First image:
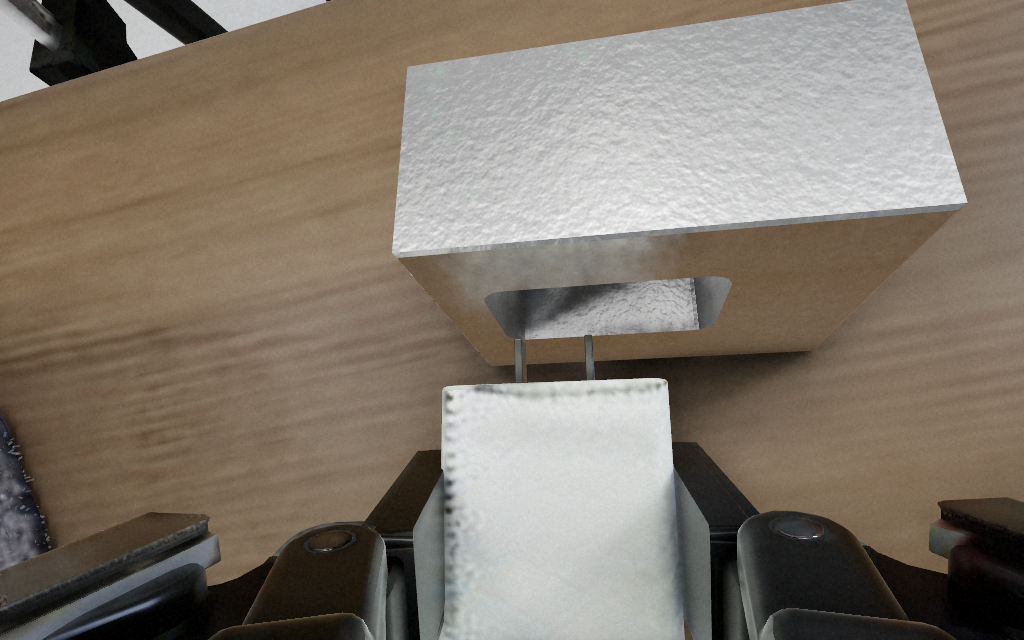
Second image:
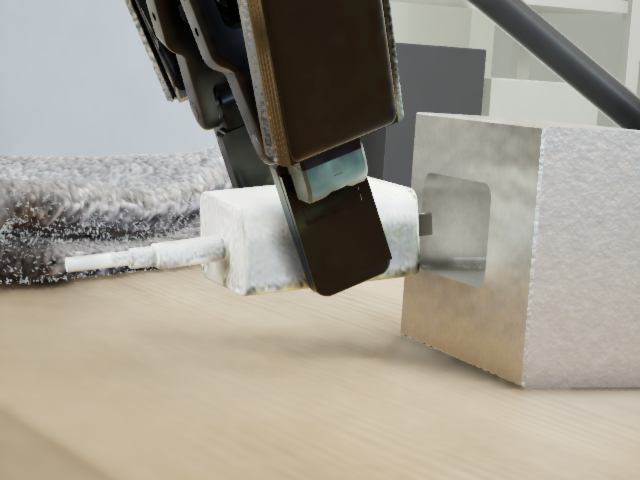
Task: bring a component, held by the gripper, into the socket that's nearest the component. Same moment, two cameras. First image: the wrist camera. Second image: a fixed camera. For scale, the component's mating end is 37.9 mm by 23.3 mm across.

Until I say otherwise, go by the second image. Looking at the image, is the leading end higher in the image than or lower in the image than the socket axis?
higher
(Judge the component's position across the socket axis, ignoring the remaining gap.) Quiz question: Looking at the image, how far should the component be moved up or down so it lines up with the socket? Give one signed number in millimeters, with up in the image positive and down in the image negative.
-1.8 mm
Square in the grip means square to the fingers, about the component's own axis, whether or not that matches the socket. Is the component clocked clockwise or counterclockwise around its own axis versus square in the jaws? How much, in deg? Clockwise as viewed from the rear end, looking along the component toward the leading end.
counterclockwise, 5.7 degrees
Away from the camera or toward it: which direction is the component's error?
Away from the camera.
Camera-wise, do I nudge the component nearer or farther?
nearer
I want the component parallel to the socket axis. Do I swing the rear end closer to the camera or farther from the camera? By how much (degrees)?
closer, 1.0 degrees
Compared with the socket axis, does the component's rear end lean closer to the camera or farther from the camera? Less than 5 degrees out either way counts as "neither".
neither
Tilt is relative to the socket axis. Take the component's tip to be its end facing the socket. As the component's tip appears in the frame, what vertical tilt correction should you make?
Tip tilted down
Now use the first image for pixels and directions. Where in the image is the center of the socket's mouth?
(605, 312)
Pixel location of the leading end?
(554, 338)
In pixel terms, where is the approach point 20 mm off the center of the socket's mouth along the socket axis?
(611, 420)
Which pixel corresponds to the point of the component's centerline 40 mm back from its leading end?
(561, 571)
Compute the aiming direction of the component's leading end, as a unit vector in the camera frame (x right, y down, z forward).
[-0.02, -0.98, 0.21]
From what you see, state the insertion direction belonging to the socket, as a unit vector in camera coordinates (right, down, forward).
[0.00, -0.94, 0.34]
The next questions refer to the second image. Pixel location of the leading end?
(421, 220)
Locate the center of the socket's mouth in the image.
(453, 228)
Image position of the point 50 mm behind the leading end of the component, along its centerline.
(245, 239)
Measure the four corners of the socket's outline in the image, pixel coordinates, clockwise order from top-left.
(424, 171), (492, 184), (483, 290), (417, 268)
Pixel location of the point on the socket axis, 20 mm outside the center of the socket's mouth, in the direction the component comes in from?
(383, 226)
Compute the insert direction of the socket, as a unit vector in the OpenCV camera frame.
[0.93, 0.03, 0.35]
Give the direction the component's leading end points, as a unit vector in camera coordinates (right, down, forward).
[0.94, -0.10, 0.33]
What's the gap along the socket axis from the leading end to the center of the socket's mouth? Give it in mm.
4.9 mm
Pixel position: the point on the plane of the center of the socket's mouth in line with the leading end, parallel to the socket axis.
(438, 220)
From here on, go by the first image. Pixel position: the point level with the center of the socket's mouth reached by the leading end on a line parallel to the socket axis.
(553, 314)
